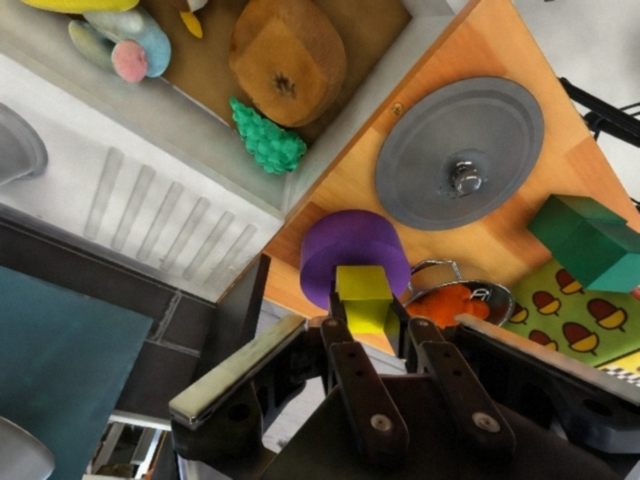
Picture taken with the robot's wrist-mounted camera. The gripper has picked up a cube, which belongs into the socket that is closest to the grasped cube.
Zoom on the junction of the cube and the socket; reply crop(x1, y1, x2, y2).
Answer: crop(270, 180, 410, 320)
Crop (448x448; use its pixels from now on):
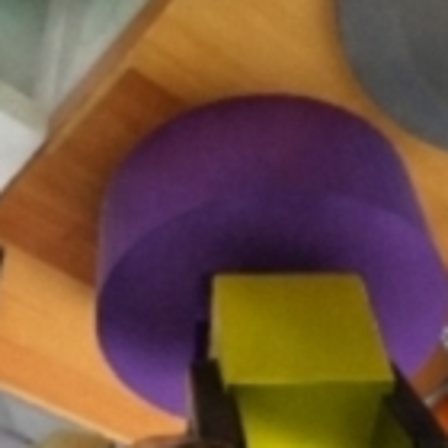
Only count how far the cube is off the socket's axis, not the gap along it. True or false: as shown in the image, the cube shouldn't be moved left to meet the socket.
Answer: False
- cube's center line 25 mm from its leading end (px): (299, 424)
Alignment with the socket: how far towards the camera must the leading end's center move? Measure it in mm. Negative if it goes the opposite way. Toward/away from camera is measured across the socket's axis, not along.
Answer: -6.3
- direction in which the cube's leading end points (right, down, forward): [-0.02, -0.57, 0.82]
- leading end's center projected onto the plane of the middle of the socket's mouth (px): (276, 307)
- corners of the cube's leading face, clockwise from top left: (214, 274), (359, 273), (339, 377), (207, 378)
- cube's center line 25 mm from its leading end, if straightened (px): (296, 431)
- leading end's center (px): (280, 328)
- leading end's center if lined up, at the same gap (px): (275, 349)
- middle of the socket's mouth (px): (271, 327)
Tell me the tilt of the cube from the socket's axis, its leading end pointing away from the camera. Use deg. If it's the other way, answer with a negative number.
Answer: +4
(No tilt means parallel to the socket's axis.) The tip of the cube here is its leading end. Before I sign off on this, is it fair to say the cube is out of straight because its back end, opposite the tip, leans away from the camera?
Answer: No
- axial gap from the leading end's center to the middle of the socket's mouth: 6.0 mm
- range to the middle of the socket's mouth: 18.9 cm
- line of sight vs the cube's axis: 45°
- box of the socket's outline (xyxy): [192, 271, 361, 377]
